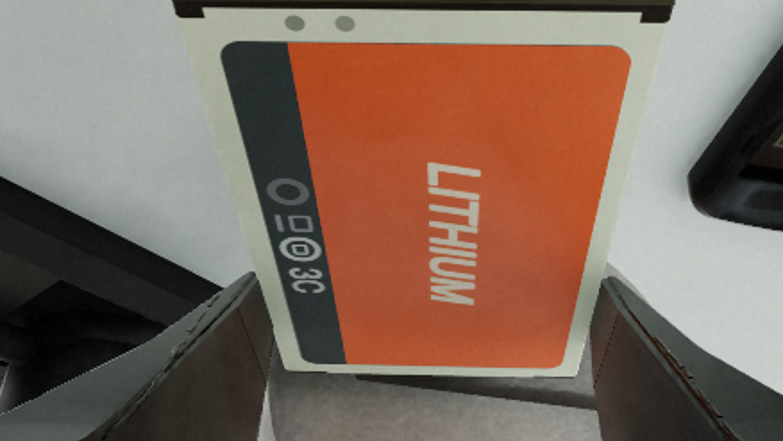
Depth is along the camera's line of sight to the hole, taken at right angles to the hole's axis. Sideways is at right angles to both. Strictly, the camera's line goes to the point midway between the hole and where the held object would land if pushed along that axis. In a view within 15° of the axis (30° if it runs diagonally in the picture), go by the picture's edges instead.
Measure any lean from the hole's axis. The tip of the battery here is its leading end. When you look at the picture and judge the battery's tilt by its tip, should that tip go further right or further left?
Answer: The tip should go further left.
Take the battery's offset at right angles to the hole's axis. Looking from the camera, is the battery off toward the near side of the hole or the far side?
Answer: Near side
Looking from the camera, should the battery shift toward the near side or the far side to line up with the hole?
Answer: Far side
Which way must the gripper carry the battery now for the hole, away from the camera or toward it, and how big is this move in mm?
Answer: Away from the camera, 7.1 mm.
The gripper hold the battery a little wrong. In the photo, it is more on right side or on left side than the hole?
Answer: Left side
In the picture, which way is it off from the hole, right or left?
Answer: left
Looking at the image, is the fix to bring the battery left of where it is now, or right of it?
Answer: The fix is to bring it right.
